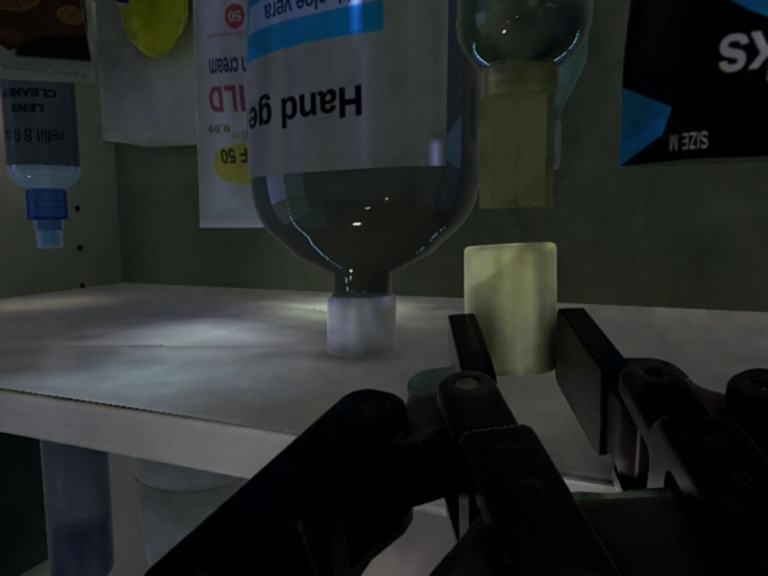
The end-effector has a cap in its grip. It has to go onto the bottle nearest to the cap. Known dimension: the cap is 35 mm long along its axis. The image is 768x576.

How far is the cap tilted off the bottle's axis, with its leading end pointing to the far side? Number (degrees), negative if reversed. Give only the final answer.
4
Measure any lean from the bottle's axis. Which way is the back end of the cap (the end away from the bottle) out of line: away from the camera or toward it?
Toward it
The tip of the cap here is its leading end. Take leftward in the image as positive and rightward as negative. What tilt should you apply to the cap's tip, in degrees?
-3°
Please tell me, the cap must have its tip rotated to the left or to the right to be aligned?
To the right.
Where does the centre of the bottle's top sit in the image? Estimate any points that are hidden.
(515, 207)
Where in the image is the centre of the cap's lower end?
(509, 244)
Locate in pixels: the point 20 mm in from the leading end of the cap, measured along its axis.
(512, 316)
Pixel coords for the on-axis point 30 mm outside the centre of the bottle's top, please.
(514, 310)
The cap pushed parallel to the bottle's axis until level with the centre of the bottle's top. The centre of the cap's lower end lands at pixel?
(509, 207)
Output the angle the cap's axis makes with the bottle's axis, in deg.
5°
